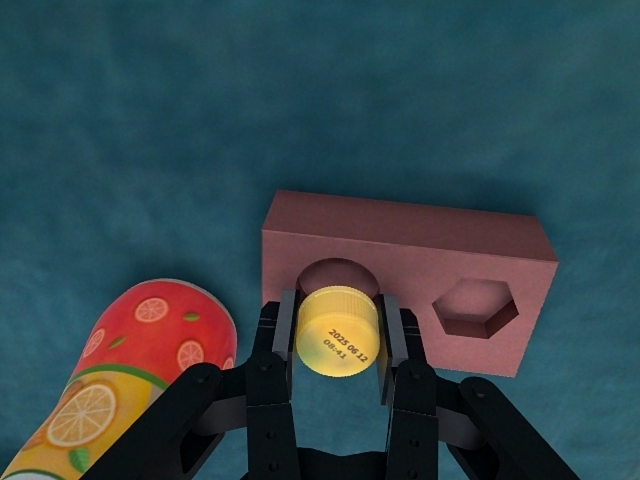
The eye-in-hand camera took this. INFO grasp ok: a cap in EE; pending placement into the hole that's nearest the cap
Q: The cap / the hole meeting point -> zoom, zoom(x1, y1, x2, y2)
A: zoom(260, 210, 450, 400)
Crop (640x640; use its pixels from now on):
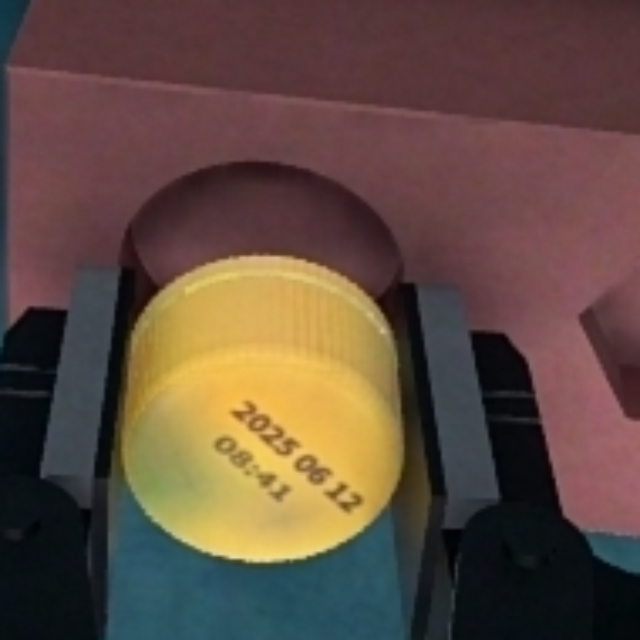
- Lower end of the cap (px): (261, 364)
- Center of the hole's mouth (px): (260, 280)
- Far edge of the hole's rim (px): (247, 387)
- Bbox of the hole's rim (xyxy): [117, 161, 405, 388]
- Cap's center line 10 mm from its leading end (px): (262, 422)
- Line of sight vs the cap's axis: 39 deg
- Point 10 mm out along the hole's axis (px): (253, 334)
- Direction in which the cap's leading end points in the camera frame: [0.03, -0.51, 0.86]
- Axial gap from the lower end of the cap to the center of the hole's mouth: 12.9 mm
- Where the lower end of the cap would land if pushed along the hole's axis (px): (270, 292)

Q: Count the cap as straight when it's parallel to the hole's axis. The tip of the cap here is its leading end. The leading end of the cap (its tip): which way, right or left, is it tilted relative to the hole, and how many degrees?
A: Left, 5°

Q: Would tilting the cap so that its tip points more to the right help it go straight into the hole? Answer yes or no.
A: yes

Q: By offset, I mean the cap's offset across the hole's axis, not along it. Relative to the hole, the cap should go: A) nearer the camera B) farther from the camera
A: A

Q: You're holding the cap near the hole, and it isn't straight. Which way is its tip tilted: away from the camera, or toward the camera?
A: away
